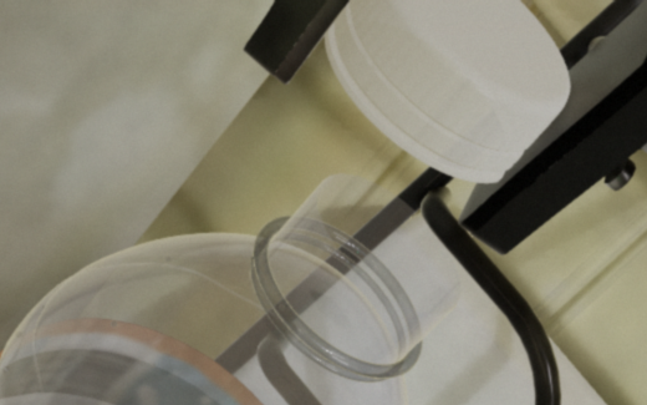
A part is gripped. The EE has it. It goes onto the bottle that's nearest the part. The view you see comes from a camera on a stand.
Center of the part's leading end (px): (425, 95)
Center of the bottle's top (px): (344, 291)
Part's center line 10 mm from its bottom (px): (472, 35)
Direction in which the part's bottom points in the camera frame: [-0.61, 0.56, 0.56]
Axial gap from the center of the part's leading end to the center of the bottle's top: 30.8 mm
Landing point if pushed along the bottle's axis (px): (284, 253)
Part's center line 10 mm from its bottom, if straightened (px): (477, 36)
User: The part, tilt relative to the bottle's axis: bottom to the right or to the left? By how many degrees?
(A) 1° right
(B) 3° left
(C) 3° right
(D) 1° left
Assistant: C
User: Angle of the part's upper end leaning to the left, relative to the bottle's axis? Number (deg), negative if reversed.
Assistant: 3
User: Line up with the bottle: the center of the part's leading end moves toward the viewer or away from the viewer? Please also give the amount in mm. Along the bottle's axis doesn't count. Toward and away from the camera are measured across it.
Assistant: 3.4 mm away
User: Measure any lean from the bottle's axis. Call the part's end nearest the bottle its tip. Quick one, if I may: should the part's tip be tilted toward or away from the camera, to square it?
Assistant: Toward
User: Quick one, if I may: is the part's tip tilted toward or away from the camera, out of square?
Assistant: Away
